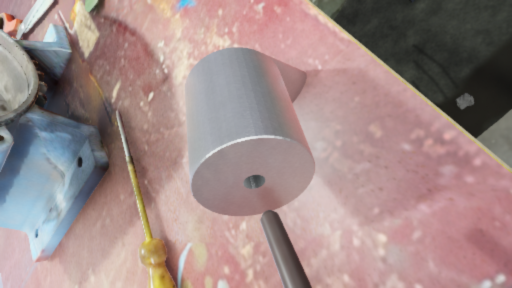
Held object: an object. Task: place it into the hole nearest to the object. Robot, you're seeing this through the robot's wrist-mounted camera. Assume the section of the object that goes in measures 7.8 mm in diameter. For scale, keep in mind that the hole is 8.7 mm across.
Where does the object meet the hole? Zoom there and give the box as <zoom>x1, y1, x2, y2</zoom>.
<zoom>170, 88, 370, 288</zoom>
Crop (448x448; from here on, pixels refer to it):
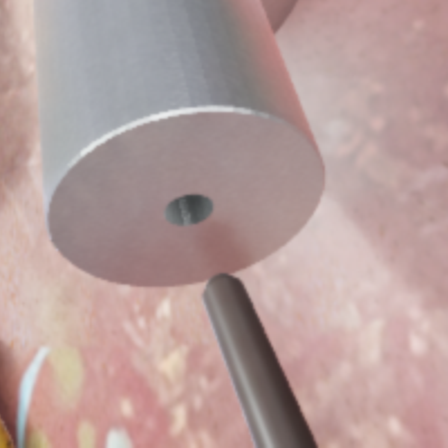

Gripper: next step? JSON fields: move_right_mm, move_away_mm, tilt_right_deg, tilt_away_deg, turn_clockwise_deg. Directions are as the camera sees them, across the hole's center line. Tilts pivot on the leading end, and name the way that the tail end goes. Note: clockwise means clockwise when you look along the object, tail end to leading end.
{"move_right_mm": -2.2, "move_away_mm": 4.7, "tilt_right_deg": -8, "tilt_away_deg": 2, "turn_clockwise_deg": 0}

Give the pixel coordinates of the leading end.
[218, 281]

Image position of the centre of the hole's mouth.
[188, 210]

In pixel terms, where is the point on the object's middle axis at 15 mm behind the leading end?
[253, 367]

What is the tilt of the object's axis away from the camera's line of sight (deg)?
57

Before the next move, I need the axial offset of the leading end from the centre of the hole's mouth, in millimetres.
17.8

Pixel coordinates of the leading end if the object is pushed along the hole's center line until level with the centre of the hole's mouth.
[197, 191]
